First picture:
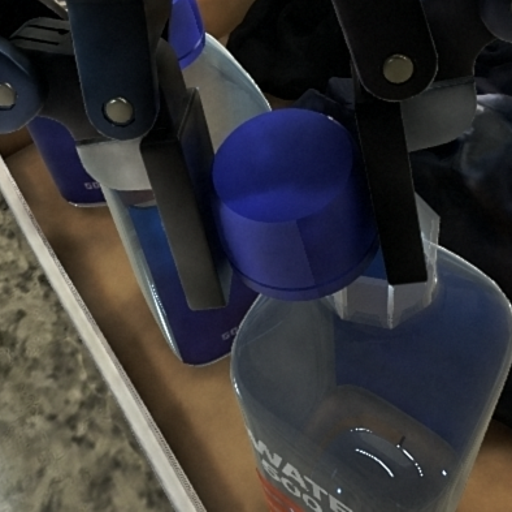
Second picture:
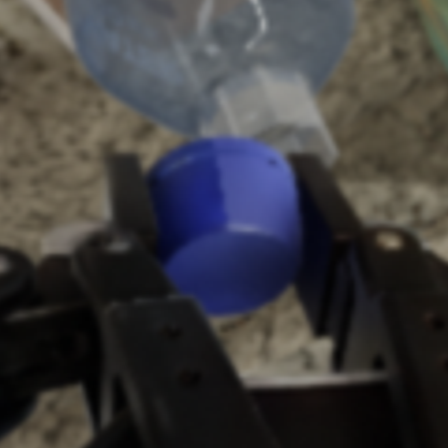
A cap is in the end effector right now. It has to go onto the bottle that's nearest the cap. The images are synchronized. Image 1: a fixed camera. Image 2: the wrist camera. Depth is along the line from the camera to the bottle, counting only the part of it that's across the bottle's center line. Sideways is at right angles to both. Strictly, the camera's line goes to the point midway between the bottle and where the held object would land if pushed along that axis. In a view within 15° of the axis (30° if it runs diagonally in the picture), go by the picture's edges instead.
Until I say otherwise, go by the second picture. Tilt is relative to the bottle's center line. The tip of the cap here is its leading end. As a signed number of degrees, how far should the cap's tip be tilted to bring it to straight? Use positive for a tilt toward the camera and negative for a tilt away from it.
+2°

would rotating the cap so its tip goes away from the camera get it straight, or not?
no

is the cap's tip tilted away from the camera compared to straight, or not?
yes

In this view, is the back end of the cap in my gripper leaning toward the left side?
Yes

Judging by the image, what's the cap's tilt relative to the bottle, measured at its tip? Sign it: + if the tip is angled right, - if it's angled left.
5°

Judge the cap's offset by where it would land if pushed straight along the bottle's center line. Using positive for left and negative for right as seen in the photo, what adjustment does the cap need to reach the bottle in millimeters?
-14 mm
